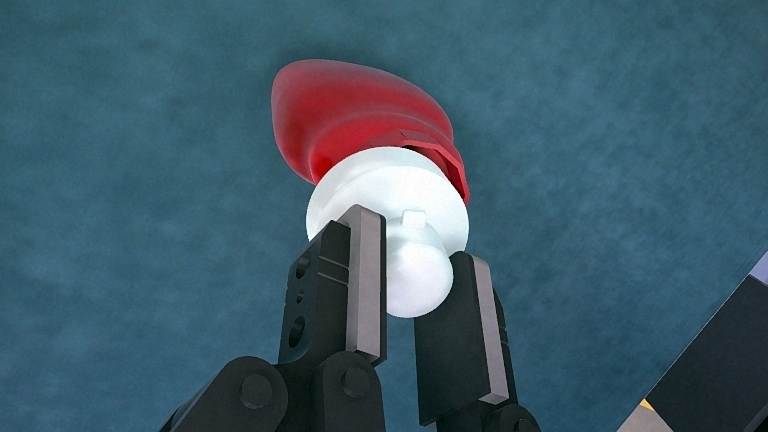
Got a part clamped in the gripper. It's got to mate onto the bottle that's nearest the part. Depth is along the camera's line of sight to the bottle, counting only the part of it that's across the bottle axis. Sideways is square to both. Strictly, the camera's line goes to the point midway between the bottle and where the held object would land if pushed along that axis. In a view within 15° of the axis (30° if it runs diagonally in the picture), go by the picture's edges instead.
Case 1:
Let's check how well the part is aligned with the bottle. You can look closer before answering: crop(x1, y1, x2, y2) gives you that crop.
crop(180, 20, 540, 380)
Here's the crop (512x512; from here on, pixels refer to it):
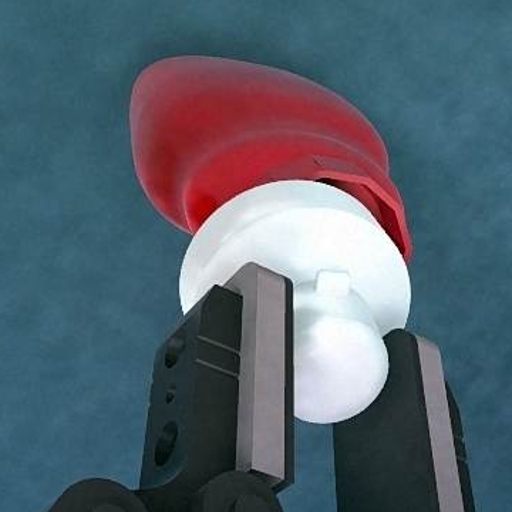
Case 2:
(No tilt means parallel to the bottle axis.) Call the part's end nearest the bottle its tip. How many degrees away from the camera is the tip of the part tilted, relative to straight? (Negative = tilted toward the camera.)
-7°
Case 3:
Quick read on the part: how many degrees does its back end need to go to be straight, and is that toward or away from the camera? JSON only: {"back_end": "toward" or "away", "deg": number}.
{"back_end": "toward", "deg": 7}
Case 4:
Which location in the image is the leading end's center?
(285, 278)
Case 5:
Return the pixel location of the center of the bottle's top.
(325, 258)
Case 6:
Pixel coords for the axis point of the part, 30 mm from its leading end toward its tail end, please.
(326, 361)
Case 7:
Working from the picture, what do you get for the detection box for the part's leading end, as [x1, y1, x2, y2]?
[179, 179, 387, 368]
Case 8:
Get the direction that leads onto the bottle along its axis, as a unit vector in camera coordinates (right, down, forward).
[-0.18, -0.37, 0.91]
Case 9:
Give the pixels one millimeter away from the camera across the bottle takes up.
4.5
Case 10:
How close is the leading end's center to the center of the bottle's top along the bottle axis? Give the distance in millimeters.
4.1 mm
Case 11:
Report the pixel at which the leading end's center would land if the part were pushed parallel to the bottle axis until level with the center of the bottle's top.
(282, 271)
